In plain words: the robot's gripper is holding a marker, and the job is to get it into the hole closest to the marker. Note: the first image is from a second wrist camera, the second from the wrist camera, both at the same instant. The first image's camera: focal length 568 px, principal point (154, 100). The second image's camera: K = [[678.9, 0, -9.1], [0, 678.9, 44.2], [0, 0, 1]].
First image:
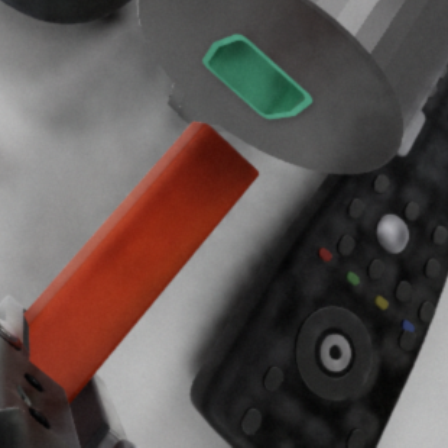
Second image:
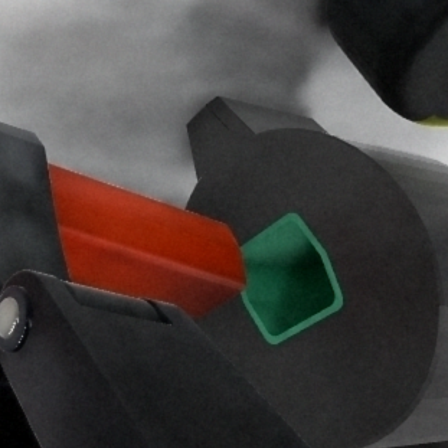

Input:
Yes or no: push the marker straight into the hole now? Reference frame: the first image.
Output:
No. Swing the marker's tail end 4.5 deg right and 9.0 deg towards the camera, pivoting on its leading end. Move the marker 3.8 mm left and 4.1 mm towards the camera. Then guide it straight in.
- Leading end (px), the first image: (223, 148)
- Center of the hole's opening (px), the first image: (254, 79)
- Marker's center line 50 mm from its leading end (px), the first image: (82, 313)
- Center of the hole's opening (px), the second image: (282, 277)
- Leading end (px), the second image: (212, 270)
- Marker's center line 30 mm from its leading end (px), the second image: (111, 239)
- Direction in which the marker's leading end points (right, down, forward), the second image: [0.86, 0.35, 0.36]
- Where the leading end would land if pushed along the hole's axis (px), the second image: (263, 274)
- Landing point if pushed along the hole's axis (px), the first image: (261, 95)
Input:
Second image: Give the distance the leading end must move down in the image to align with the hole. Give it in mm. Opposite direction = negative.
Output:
0.5
